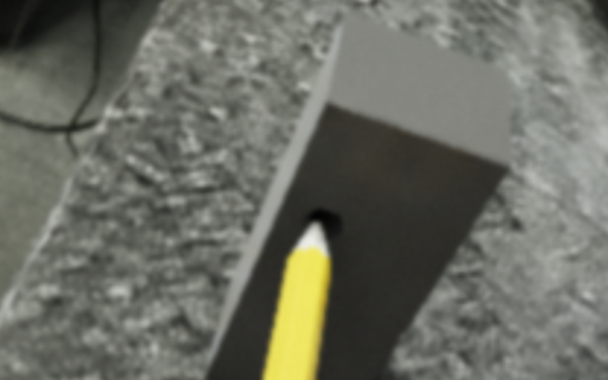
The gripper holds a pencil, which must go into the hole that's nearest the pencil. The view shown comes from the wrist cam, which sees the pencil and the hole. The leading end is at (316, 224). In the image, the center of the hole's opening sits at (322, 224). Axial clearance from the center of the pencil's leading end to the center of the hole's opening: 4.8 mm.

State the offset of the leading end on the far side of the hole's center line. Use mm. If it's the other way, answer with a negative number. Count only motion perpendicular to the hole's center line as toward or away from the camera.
-4.6

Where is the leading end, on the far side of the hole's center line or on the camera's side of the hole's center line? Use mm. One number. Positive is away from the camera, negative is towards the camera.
-4.6

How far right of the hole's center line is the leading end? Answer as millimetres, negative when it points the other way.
-1.2

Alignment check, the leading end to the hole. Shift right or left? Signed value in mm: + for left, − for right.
-1.2

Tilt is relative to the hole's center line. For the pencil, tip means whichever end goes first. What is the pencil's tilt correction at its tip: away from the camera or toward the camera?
The tip needs 5° toward the camera.

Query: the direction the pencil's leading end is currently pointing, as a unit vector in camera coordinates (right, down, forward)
[0.08, -0.52, 0.85]

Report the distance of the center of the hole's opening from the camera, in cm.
18.0 cm

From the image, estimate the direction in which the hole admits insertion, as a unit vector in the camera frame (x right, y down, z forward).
[0.11, -0.59, 0.80]

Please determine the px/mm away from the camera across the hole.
3.8

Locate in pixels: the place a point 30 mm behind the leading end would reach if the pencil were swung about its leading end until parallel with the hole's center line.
(291, 357)

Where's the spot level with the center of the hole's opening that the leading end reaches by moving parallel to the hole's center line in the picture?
(320, 206)
